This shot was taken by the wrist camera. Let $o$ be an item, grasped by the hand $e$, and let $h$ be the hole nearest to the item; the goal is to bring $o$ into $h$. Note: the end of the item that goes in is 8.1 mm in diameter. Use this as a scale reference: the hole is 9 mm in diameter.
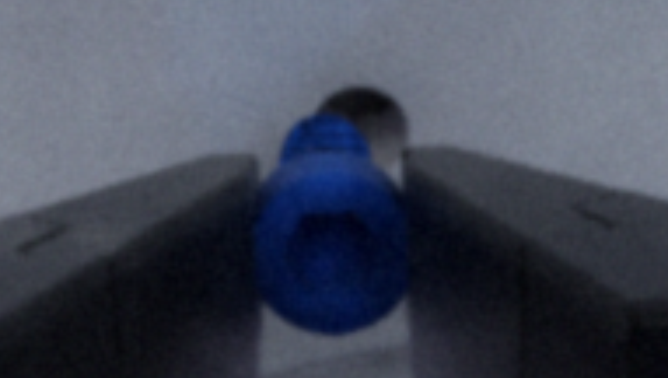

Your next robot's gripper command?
Tilt the item's tail end 3 degrees left and 10 degrees farther from the camera, pivoting on its leading end. Shift the item 2.9 mm right and 1.3 mm farther from the camera. Then push it straight in.

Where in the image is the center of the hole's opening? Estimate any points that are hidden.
(359, 133)

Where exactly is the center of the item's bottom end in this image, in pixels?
(325, 156)

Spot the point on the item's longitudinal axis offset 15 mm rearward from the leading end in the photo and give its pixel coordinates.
(329, 206)

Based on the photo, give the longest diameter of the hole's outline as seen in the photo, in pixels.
96

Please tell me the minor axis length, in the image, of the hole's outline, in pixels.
89

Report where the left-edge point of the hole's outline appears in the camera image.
(310, 130)

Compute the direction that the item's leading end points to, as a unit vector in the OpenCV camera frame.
[-0.07, -0.12, 0.99]

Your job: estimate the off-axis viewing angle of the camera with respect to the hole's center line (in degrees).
24

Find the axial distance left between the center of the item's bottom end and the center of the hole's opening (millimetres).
8.4

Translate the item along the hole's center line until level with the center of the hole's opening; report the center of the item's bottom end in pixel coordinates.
(328, 118)
